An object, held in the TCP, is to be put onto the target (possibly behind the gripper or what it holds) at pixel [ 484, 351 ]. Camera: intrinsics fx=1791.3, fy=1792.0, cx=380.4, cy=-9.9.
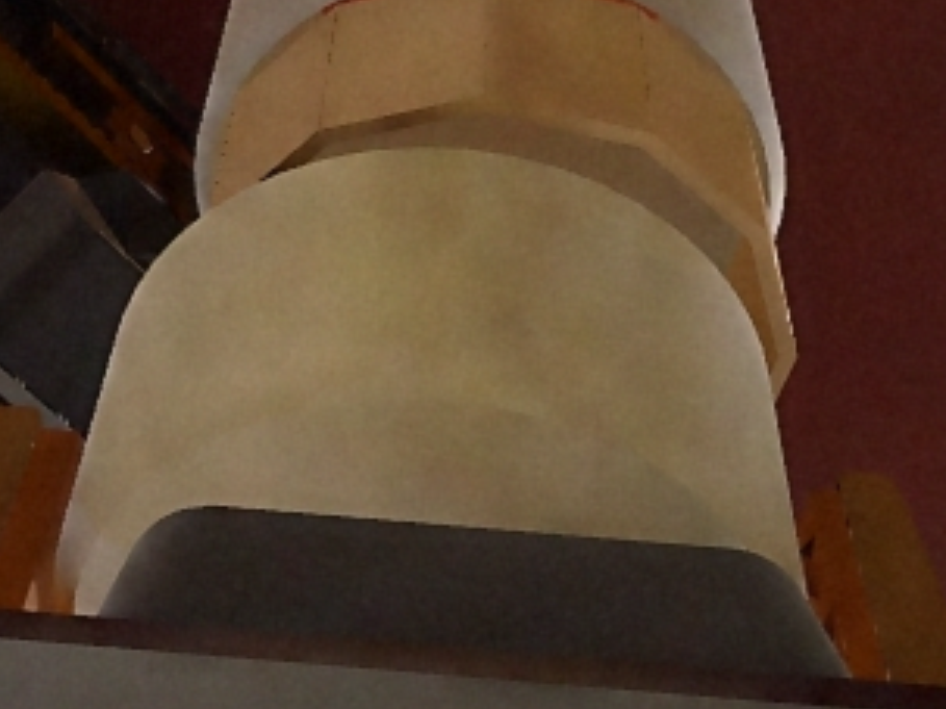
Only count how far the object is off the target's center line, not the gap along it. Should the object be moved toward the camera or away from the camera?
toward the camera

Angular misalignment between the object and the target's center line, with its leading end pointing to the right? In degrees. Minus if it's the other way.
0.4

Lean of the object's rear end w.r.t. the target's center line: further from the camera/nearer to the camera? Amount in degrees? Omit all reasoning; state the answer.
nearer, 0.6°

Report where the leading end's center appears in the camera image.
(437, 415)

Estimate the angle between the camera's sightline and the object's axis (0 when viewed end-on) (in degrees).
43.7°

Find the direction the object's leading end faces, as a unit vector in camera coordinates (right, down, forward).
[0.06, -0.50, 0.86]

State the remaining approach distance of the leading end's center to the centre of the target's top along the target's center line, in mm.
2 mm

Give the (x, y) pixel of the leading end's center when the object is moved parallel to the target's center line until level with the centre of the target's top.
(437, 393)
